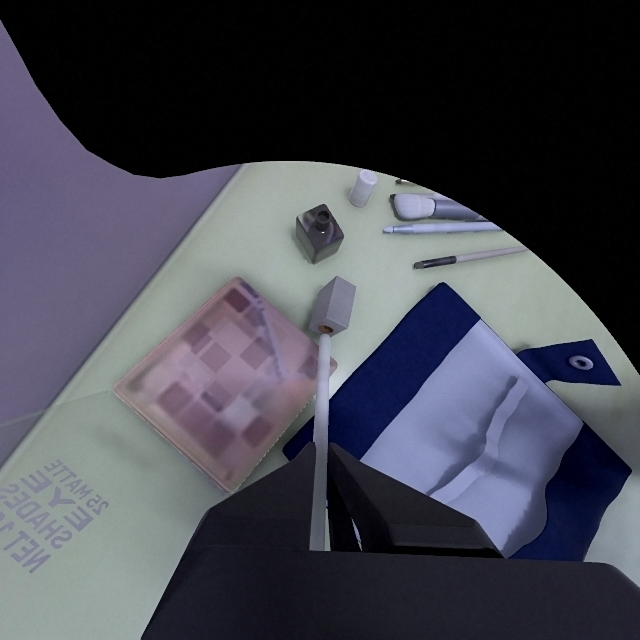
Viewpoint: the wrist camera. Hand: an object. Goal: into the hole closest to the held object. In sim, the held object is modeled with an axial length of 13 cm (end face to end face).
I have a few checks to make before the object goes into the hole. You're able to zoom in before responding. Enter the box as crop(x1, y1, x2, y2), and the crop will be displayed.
crop(270, 300, 370, 400)
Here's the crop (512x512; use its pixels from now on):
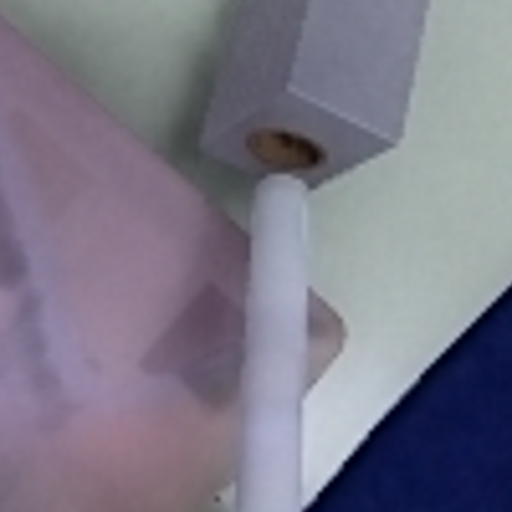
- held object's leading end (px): (282, 185)
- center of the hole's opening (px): (285, 150)
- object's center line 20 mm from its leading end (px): (276, 314)
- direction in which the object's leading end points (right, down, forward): [0.05, -0.75, 0.66]
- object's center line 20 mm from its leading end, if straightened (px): (247, 325)
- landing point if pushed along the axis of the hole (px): (287, 162)
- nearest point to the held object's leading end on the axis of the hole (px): (280, 173)
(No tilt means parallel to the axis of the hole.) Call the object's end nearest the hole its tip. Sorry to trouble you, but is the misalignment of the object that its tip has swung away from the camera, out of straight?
Yes
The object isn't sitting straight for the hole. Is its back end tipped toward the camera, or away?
Toward
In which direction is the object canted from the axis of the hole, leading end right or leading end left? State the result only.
left
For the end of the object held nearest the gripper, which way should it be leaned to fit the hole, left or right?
left
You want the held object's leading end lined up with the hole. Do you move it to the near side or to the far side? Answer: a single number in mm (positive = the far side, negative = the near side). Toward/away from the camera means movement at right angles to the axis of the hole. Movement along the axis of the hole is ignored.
-4
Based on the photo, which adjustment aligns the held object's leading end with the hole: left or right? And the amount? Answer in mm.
1 mm left
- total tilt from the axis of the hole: 15.8°
